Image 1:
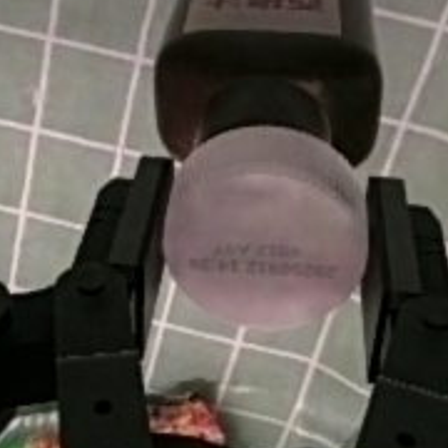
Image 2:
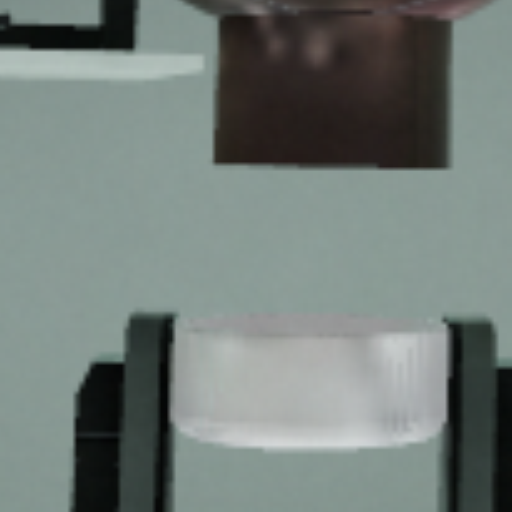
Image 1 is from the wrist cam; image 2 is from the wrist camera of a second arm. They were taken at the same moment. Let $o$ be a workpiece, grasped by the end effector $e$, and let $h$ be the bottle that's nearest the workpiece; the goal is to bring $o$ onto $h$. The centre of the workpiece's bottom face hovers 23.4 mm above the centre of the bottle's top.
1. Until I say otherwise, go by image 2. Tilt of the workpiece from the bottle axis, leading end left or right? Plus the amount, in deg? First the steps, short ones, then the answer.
Leading end at [312, 323]
10 mm back along its center line: [310, 390]
If it were straight, that would be at [310, 390]
The difference has a component of 0.0 px left
At about 6.75 px/mm, that's 0.0 / 6.75 = 0.0 mm
Its rear end leans asin(0.0 / 10) = 0° that way
Answer: 0°

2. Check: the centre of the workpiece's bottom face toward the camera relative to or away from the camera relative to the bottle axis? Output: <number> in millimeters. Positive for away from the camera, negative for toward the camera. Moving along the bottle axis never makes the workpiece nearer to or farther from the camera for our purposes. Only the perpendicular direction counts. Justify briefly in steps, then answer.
Image 2: leading end at [312, 323], bottle at [332, 167]
Image 1: leading end at [267, 208], bottle at [259, 182]
Let g be the gap along the axis, d the offset away from image 2's camera, and s the offset to the right in image 2
s ≈ -2.3 mm
In image 2 it looks 23.3 mm out along the axis: 1.0 g - 0.01 d = 23.3
In image 1 it looks 5.4 mm out along the axis: 0.58 g - 0.82 d + 0.02 s = 5.4
Solving: g = 23.4 mm, d = 9.9 mm
Answer: 9.9
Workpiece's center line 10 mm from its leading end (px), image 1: [264, 238]
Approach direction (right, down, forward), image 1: [0.10, -0.47, 0.88]
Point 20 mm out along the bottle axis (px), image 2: [328, 304]
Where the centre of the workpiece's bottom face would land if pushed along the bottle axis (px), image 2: [316, 166]
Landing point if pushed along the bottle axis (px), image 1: [271, 147]

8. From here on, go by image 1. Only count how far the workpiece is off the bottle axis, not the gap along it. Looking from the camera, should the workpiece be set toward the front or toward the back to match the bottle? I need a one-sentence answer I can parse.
It should be set toward the back.
